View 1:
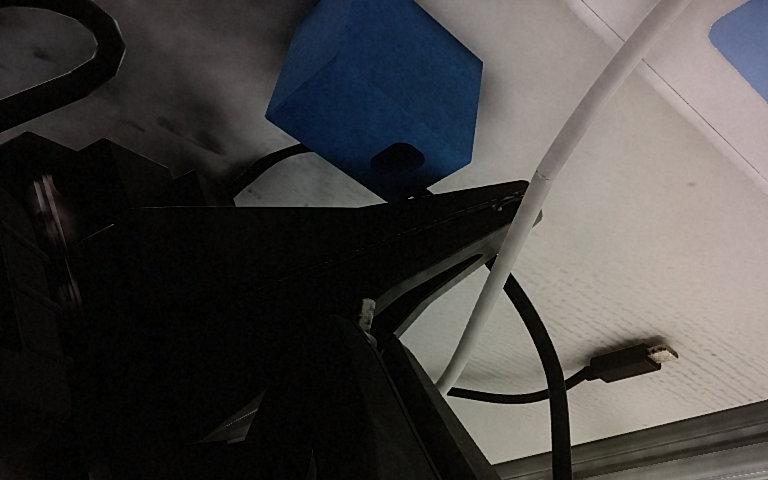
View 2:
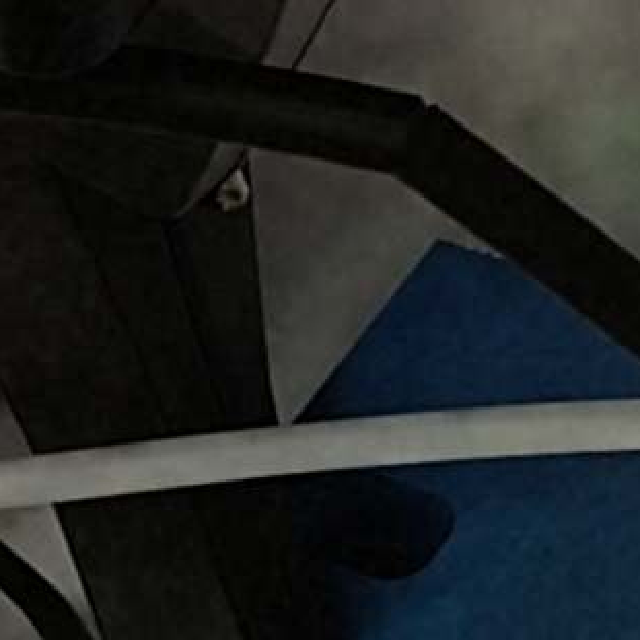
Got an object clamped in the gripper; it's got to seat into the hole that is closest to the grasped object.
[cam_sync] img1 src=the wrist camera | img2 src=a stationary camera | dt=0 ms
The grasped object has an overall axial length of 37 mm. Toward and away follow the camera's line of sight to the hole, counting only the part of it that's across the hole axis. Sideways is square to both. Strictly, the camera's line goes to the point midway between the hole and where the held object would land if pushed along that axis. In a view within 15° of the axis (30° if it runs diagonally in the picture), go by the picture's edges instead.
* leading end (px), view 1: [357, 306]
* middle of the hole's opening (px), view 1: [397, 161]
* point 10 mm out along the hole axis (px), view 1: [389, 201]
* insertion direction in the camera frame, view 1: [0.16, -0.81, 0.57]
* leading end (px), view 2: [195, 186]
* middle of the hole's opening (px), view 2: [374, 525]
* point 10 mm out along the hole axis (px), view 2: [330, 430]
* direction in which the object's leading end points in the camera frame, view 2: [0.26, 0.62, 0.74]
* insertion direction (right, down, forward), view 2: [0.26, 0.62, 0.74]
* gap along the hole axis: 32 mm
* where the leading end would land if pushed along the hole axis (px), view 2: [346, 511]
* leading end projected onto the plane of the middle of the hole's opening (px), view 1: [387, 166]
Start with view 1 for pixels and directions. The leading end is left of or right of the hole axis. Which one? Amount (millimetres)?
left, 2 mm
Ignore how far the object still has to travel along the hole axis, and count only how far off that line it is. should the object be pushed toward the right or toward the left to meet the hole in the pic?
toward the right
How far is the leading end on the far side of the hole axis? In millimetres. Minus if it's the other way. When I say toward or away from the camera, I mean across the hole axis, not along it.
2
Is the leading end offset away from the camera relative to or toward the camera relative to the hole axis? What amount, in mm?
away, 2 mm
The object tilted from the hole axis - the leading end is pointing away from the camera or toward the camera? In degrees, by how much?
0°
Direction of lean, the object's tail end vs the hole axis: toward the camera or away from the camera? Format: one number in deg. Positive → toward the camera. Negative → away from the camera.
0
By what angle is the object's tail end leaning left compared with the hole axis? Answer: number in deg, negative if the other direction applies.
1
